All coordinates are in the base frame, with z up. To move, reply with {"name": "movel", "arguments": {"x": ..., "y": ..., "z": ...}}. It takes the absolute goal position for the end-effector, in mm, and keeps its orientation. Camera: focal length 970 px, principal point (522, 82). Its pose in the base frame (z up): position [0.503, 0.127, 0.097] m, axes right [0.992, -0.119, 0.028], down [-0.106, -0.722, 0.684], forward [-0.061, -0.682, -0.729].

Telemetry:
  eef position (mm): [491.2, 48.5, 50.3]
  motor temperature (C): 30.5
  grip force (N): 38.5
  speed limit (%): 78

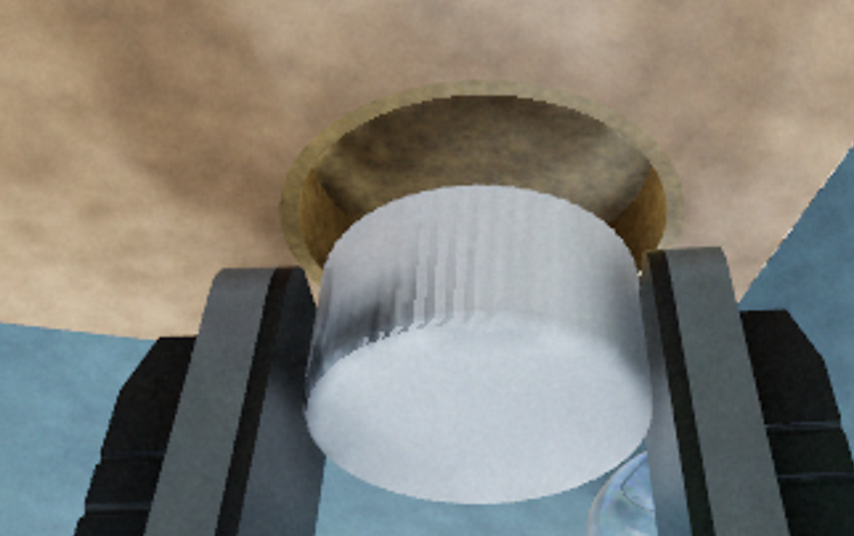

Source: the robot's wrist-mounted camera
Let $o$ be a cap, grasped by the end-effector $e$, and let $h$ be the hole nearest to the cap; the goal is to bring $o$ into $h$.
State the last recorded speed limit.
78%

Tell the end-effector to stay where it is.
{"name": "movel", "arguments": {"x": 491.2, "y": 48.5, "z": 50.3}}
